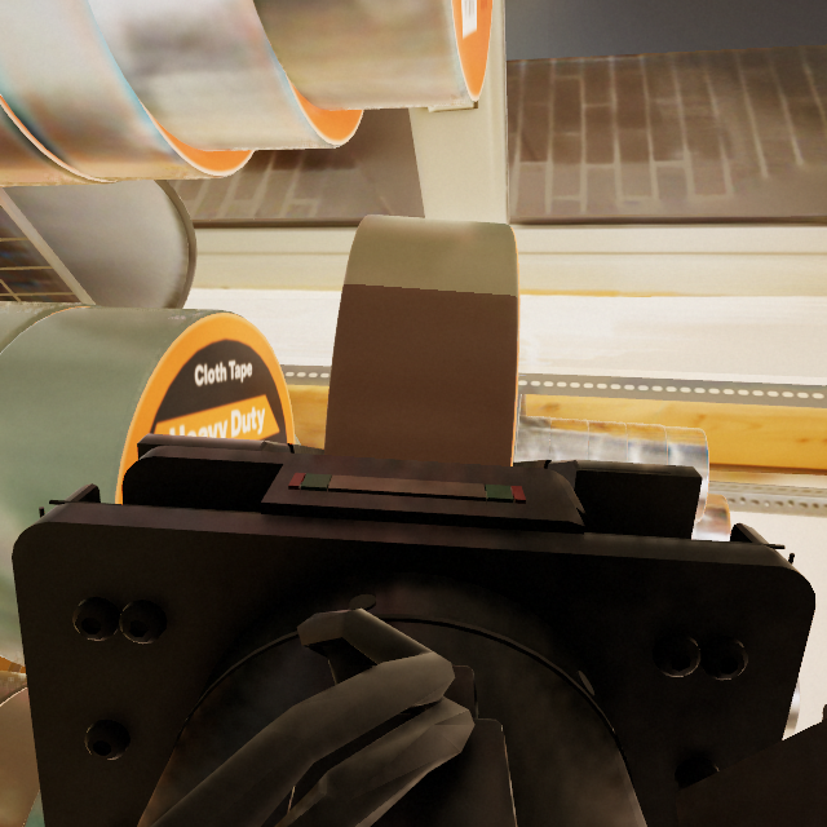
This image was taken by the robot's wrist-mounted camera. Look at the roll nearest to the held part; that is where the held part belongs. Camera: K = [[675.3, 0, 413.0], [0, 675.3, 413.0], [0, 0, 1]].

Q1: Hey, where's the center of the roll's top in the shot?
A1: x=228, y=494
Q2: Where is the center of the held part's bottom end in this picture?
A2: x=356, y=421
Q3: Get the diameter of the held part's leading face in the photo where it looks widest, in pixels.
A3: 419 px
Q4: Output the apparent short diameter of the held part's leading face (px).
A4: 49 px
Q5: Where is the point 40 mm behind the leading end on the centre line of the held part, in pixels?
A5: x=476, y=430
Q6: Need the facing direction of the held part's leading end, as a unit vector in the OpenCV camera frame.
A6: [-1.00, -0.07, 0.03]
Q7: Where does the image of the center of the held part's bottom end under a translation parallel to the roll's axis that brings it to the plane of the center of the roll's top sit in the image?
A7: x=235, y=414
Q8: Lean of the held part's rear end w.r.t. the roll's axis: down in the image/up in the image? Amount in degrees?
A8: 0°
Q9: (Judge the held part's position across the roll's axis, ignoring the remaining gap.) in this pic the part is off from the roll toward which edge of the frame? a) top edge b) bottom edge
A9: a
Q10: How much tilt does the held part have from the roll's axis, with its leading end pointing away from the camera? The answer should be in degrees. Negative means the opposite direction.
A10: -10
